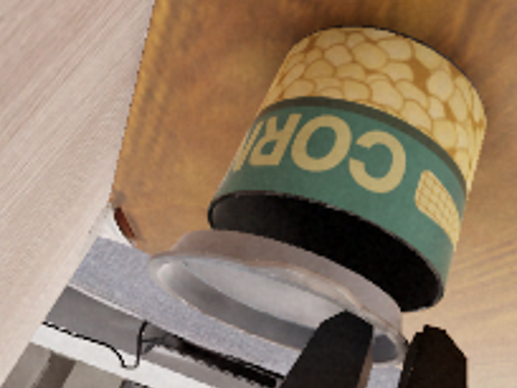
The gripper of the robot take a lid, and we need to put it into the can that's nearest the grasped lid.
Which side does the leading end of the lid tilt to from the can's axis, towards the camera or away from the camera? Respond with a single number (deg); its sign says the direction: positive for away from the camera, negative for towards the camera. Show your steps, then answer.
If it were straight, the lid would be seen about 73° from end-on
It's seen about 74° from end-on
Its tail end leans 74 - 73 = 1° away from the camera, so its leading end points towards the camera
So: -1
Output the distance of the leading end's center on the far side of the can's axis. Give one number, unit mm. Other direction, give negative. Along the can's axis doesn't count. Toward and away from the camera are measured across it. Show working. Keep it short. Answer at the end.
Leading end at [290, 287], can at [323, 260]
Gap along the axis ≈ 10.0 mm
Pushed straight in, it lands at [304, 252]
Its miss has a component of 0.9 px towards the camera
Scale that way ≈ 1.39 px/mm
Offset = 0.9 / 1.39 = 0.6 mm
So: -0.6
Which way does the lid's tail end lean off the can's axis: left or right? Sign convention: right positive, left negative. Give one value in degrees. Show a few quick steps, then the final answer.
Leading end at [290, 287]
10 mm back along its center line: [275, 324]
If it were straight, that would be at [275, 324]
The difference has a component of 0.8 px right
At about 4.11 px/mm, that's 0.8 / 4.11 = 0.2 mm
Its tail end leans asin(0.2 / 10) = 1° that way, so its leading end points left
So: 1
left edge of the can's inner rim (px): [211, 218]
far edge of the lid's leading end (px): [281, 313]
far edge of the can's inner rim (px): [308, 294]
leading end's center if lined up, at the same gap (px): [310, 295]
